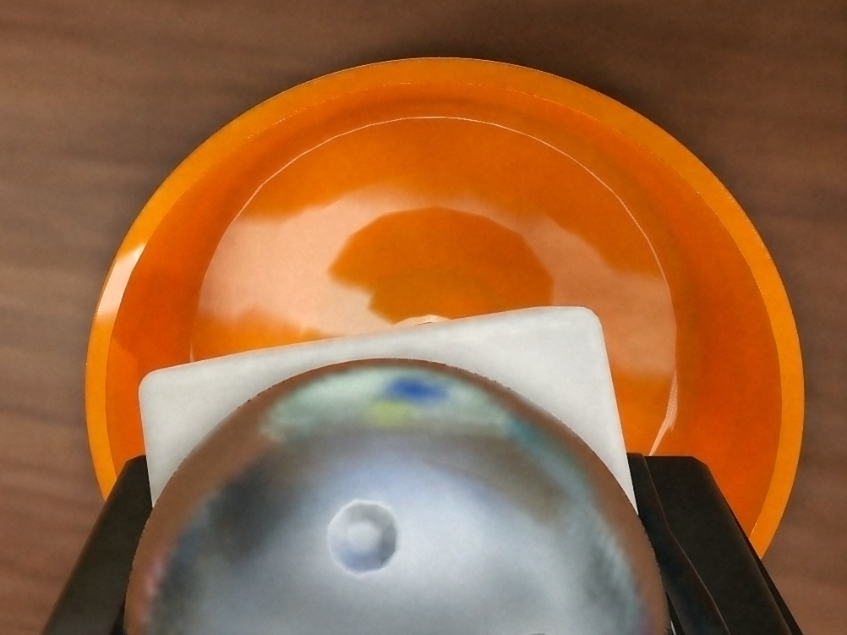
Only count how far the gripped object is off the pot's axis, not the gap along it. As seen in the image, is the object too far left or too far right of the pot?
Too far left
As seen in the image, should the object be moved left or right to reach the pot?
Right
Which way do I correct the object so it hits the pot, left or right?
right
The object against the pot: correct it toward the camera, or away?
toward the camera
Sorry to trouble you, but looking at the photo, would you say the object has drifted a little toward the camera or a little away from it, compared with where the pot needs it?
away
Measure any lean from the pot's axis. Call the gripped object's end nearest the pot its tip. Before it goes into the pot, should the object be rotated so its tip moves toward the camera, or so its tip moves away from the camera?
It should be rotated so its tip moves toward the camera.
